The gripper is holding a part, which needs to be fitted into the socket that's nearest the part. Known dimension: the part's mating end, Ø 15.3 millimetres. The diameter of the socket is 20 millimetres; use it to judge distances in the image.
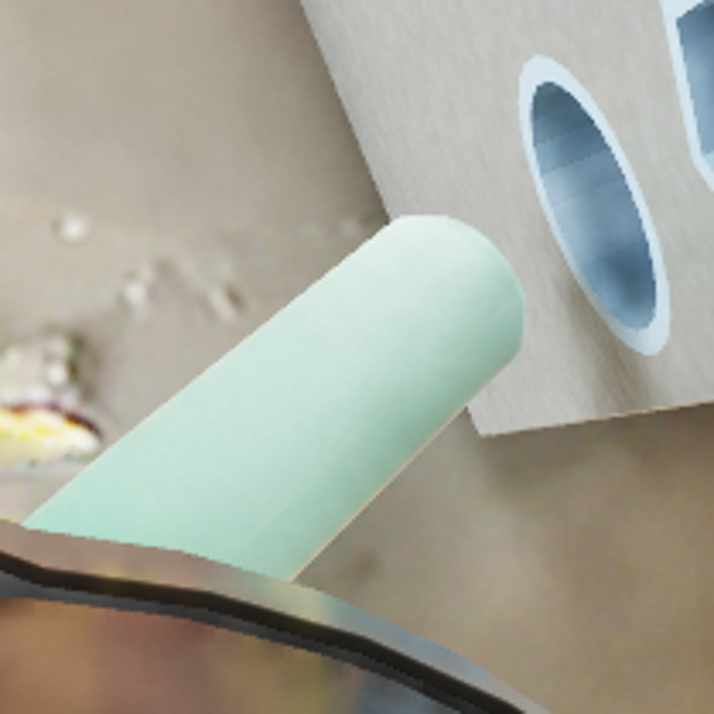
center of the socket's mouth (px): (591, 206)
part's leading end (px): (482, 264)
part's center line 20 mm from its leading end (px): (302, 422)
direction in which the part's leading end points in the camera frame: [0.70, -0.59, 0.40]
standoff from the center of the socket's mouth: 8.0 mm
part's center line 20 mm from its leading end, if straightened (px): (245, 361)
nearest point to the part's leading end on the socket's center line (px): (496, 245)
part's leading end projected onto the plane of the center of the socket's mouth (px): (575, 226)

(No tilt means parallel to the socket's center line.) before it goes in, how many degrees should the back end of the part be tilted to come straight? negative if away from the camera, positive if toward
-15°

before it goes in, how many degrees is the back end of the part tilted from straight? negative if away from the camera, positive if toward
+15°

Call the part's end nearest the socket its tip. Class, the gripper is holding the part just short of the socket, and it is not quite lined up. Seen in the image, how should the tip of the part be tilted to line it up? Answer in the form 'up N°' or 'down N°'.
down 17°

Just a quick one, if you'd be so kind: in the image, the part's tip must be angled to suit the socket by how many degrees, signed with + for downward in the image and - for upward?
+17°

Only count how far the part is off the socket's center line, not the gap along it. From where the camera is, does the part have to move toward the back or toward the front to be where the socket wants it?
front
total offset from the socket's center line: 5.8 mm
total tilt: 22 degrees
